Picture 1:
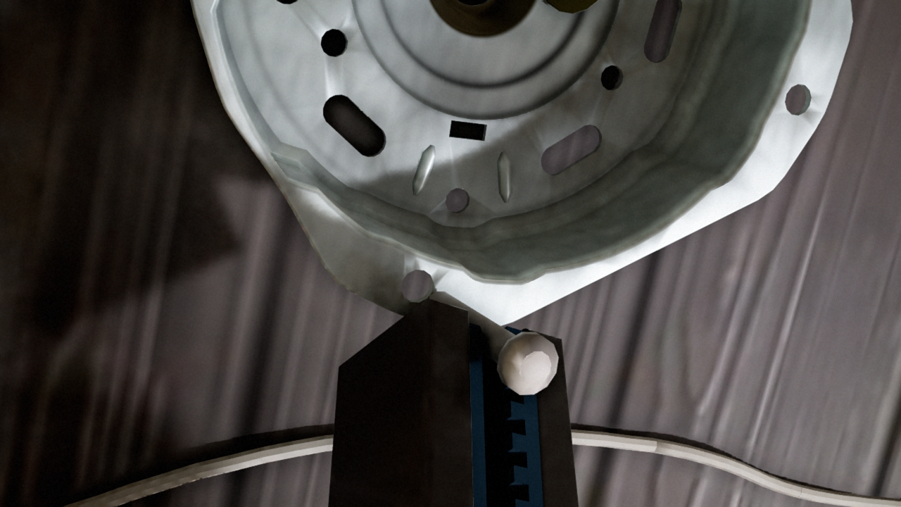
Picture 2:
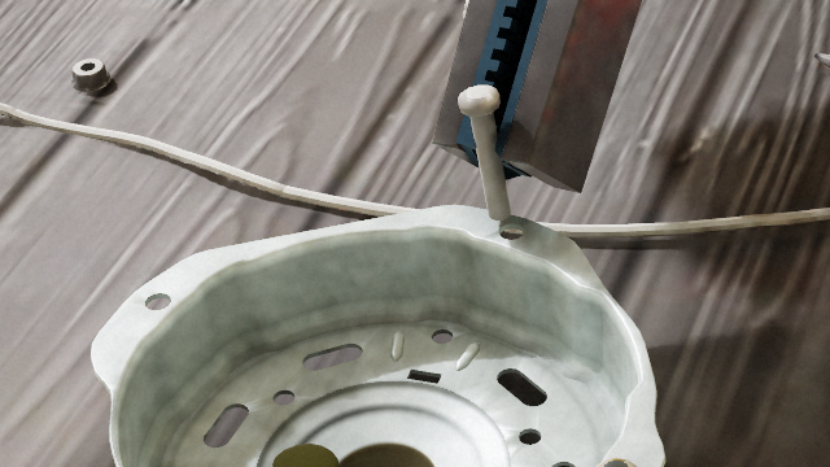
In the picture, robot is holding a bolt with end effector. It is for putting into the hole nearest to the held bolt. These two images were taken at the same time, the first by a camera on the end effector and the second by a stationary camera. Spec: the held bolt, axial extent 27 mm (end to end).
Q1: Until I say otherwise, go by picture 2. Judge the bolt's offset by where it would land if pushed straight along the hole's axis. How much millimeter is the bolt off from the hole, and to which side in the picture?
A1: 2.0 mm to the left

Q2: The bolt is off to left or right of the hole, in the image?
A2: Left

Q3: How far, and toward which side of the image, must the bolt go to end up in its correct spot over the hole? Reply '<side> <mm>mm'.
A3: right 2.0mm

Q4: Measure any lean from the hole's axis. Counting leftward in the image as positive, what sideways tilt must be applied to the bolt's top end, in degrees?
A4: -5°

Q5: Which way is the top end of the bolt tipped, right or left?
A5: It's tipped left.

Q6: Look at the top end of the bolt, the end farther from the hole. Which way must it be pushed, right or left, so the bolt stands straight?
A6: Right

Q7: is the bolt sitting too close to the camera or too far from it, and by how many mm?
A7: too far from the camera, 2.7 mm
